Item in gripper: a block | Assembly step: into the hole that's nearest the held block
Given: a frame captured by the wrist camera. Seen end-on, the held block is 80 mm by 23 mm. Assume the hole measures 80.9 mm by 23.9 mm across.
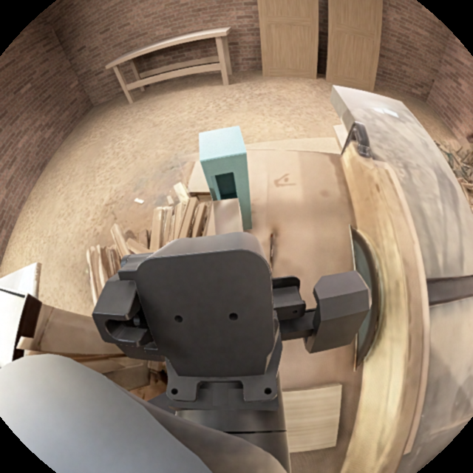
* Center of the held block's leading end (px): [229, 210]
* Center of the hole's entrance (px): [227, 197]
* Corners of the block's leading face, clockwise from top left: [212, 201], [238, 198], [241, 216], [223, 218]
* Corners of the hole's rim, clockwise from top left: [210, 176], [233, 171], [240, 214], [222, 217]
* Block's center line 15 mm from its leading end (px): [230, 223]
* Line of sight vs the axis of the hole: 52°
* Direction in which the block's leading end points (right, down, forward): [-0.10, -0.99, 0.12]
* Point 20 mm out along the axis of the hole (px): [229, 211]
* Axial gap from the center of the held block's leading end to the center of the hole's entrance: 21.7 mm
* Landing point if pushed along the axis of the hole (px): [227, 194]
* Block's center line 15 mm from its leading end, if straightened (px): [231, 221]
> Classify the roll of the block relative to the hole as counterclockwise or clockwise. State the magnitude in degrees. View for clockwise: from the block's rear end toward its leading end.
0°
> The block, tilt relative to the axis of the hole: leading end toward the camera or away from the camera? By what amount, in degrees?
20° toward
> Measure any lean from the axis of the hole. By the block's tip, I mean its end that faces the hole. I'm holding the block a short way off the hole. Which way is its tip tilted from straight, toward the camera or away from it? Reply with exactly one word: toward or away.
toward
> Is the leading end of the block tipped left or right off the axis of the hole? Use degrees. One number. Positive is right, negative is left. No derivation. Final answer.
3
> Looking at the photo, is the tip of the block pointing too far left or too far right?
It's pointing too far right.
